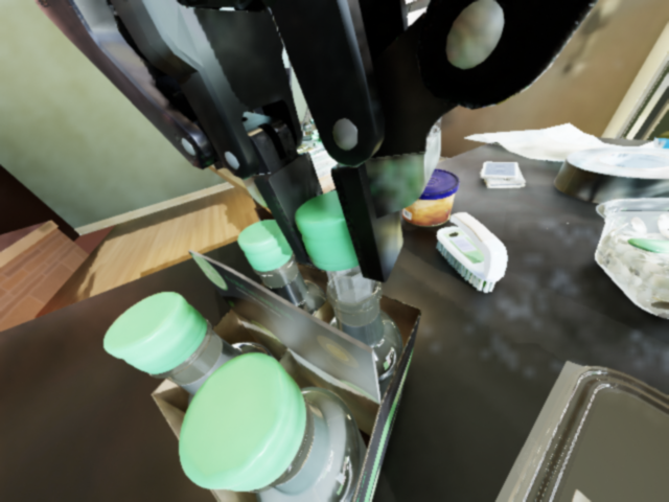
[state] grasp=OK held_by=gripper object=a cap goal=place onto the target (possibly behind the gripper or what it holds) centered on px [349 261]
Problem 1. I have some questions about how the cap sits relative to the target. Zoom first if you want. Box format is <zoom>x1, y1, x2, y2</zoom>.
<zoom>270, 180, 430, 340</zoom>
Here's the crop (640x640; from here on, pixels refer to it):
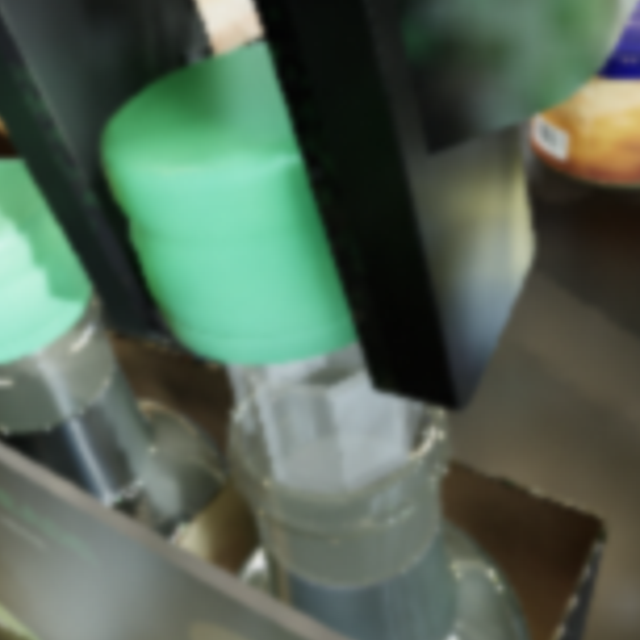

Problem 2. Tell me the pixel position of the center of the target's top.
[318, 325]

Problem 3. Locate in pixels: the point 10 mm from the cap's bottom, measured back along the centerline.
[267, 184]

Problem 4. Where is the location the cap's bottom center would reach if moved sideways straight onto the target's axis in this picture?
[307, 258]

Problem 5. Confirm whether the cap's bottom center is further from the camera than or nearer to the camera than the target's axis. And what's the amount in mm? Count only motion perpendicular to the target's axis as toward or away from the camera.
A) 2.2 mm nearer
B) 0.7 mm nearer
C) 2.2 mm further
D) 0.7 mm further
A

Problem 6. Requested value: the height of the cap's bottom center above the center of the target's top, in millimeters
8.8 mm

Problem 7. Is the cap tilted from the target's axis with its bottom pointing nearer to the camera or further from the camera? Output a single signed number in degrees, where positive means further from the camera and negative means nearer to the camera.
-4.1

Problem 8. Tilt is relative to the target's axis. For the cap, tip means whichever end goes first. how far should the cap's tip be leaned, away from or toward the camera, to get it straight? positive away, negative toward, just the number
+4.1°

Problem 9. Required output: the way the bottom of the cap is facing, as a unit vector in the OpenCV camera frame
[0.24, 0.79, 0.56]

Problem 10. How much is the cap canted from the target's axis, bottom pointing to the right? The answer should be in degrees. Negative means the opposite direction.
+4.4

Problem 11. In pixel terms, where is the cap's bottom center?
[292, 275]

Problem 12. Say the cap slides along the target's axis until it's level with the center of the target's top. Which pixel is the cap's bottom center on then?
[304, 343]

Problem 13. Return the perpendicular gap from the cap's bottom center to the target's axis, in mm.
2.8 mm
